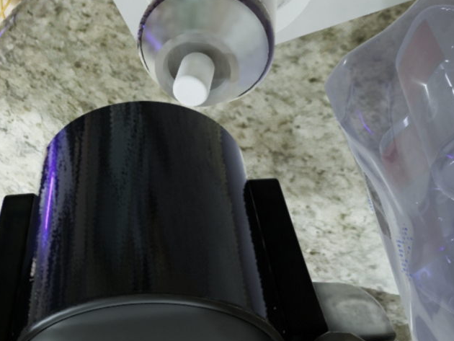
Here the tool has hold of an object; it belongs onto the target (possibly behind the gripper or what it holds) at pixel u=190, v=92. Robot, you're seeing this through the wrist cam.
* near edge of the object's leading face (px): x=166, y=101
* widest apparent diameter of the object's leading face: 204 px
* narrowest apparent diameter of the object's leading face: 142 px
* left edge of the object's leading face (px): x=40, y=166
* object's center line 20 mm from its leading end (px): x=144, y=246
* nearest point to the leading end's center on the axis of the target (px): x=161, y=189
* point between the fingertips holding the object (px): x=142, y=203
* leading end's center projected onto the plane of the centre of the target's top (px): x=175, y=84
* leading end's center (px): x=142, y=179
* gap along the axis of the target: 46.2 mm

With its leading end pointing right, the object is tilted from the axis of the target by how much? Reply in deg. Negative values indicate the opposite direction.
-16

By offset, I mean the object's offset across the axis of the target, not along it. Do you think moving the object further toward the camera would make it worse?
Yes

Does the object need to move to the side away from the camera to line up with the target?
Yes
